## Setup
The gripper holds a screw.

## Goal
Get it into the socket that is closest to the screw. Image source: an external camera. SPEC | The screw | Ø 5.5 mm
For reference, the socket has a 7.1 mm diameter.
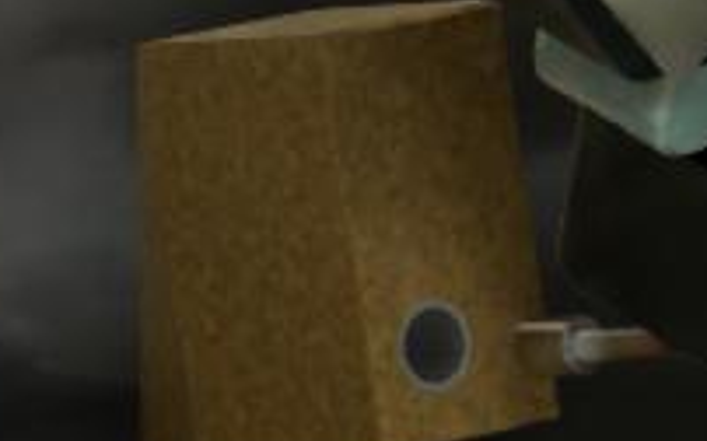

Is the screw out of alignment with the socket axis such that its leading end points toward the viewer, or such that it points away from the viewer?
Toward

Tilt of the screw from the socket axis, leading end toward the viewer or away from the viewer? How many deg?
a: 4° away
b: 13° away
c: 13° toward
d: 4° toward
d

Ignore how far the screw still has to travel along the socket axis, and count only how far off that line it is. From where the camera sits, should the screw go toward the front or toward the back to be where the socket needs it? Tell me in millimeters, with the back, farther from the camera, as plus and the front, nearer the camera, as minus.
-11 mm

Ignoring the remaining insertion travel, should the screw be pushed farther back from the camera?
No.

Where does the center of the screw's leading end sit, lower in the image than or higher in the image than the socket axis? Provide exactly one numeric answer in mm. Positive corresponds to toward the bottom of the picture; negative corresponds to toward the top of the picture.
0

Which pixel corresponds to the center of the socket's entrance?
(434,345)

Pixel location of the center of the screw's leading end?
(532,347)

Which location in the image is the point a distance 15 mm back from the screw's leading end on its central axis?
(639,343)

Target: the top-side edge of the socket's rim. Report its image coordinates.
(434,306)

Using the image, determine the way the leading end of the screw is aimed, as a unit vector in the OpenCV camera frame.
[-0.70, 0.03, 0.72]

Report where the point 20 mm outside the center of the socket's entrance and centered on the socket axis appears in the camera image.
(566,343)

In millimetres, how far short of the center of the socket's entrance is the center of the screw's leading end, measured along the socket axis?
1 mm

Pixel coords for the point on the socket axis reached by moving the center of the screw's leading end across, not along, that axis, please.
(439,345)

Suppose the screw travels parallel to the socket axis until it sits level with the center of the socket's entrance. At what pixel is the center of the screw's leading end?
(527,347)
